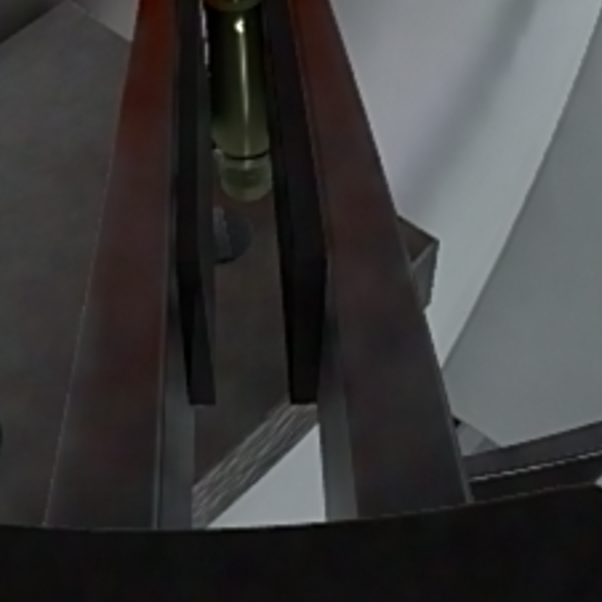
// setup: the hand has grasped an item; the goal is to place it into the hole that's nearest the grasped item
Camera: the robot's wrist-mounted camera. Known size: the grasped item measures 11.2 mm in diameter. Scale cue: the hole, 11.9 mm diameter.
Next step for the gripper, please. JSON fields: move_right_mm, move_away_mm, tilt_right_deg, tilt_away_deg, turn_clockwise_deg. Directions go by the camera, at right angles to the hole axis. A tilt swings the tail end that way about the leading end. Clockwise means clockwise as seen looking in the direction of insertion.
{"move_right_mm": -6.5, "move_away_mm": -3.9, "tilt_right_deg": -4, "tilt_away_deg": 0, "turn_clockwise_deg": 0}
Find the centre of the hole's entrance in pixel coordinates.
(217, 235)
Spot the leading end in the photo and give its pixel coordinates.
(247, 182)
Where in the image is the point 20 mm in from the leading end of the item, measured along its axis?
(242, 100)
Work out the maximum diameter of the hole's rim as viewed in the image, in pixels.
71
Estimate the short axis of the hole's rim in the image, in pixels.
57
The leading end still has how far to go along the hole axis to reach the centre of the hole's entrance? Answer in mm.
7.7 mm
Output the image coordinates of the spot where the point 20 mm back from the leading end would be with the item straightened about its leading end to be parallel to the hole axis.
(232, 101)
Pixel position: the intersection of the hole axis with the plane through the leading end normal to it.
(211, 209)
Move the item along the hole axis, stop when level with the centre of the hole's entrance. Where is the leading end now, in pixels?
(251, 208)
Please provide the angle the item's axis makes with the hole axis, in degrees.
4
